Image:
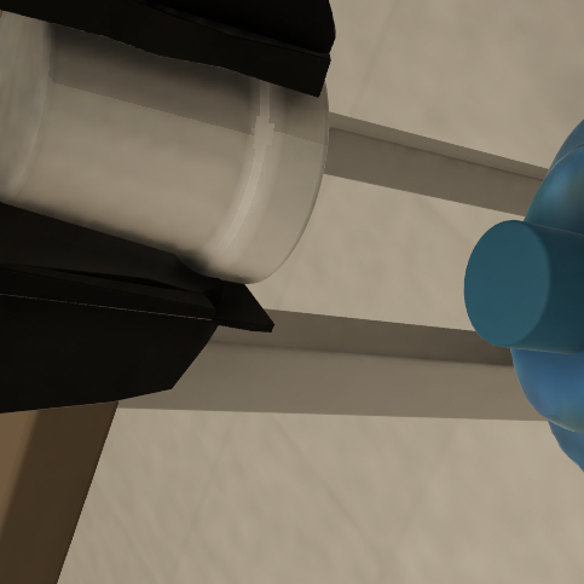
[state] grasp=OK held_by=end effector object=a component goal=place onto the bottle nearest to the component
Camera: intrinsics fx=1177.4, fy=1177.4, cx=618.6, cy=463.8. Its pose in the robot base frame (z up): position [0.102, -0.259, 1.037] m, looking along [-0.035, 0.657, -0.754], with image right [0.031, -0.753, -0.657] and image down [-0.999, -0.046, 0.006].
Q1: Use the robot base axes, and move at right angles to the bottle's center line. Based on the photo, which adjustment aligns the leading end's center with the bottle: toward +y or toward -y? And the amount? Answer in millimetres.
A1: 1 mm +y

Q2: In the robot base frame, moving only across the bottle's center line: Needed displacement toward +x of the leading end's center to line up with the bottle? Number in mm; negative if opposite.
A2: -8

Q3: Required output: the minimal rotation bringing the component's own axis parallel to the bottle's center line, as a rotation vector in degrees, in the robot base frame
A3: [6, -4, 0]

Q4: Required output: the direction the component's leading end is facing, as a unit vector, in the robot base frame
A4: [-0.08, -0.10, -0.99]

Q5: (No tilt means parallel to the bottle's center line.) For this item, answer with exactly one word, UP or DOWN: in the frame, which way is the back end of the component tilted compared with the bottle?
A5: UP

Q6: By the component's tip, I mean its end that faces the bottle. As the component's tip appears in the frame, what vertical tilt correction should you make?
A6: Tip tilted up

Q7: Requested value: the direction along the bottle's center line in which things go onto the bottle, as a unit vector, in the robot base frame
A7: [0.00, 0.00, -1.00]

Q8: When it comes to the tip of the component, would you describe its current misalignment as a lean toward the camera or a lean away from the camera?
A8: Toward

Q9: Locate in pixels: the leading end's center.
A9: (268, 161)

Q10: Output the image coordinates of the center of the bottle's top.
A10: (503, 283)

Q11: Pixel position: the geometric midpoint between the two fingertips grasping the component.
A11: (272, 161)

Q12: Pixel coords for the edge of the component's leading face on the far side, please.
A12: (217, 155)

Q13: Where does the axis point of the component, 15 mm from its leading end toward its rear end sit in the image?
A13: (115, 119)

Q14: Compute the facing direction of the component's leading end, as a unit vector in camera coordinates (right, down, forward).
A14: [0.73, 0.07, 0.68]

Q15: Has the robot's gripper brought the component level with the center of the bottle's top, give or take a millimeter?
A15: no

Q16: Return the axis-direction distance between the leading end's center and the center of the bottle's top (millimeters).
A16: 33

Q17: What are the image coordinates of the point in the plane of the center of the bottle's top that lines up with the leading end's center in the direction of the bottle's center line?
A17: (508, 212)

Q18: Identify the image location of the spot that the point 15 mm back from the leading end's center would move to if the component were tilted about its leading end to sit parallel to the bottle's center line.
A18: (121, 129)
